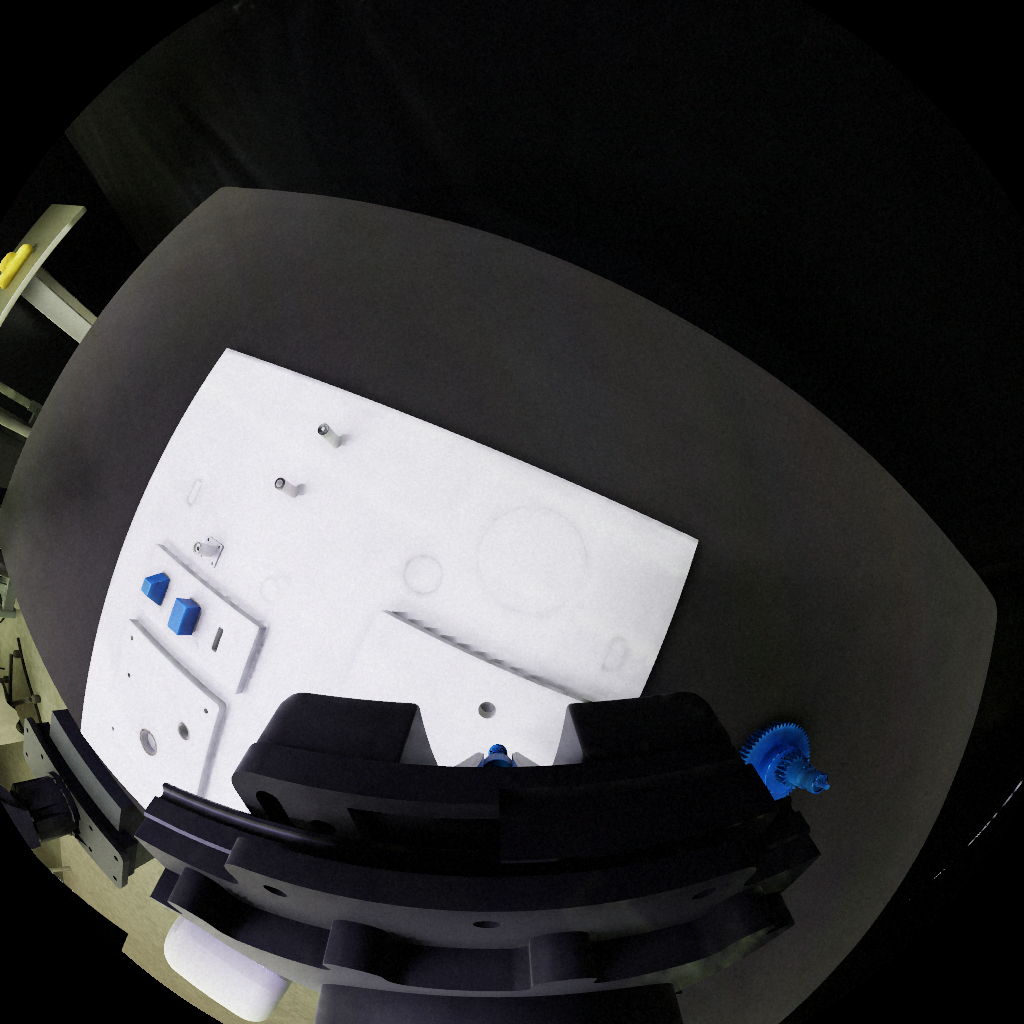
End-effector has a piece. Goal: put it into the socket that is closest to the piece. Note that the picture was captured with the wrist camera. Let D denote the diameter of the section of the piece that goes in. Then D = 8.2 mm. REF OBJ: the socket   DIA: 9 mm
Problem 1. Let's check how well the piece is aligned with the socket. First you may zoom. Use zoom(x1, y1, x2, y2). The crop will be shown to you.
zoom(430, 690, 550, 810)
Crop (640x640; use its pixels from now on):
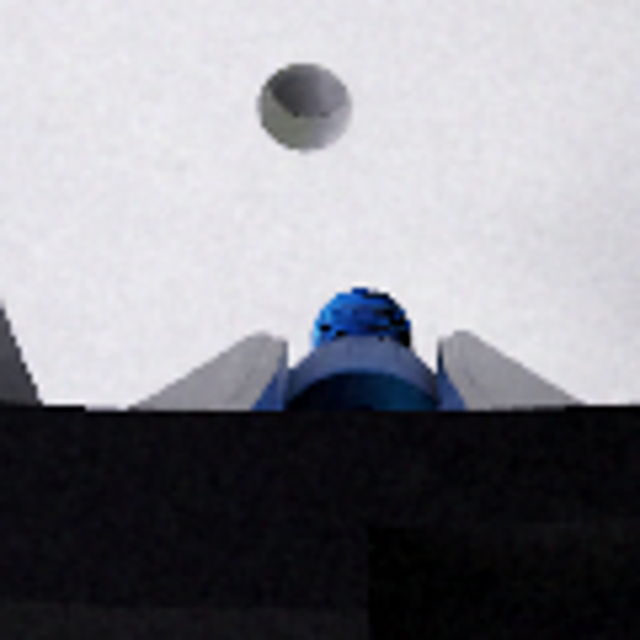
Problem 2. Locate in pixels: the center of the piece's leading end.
(362, 331)
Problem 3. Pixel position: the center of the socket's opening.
(305, 108)
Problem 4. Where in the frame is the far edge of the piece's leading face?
(357, 376)
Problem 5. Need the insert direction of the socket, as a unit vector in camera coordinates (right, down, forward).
[-0.02, 0.24, 0.97]
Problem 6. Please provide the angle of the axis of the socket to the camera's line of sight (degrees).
14
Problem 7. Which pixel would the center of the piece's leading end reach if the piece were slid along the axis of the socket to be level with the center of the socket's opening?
(368, 208)
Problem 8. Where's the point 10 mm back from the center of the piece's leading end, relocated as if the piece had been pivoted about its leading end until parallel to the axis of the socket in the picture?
(360, 373)
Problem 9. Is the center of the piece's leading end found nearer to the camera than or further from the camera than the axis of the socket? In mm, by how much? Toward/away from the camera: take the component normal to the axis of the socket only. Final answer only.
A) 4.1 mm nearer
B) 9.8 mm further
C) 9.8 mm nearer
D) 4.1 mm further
B
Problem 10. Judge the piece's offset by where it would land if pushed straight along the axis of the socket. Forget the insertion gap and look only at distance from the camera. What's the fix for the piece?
Move it toward the camera.
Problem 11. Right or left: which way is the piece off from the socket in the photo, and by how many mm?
Right, 7.2 mm
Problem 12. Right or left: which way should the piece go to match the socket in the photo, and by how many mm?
Left, 7.2 mm
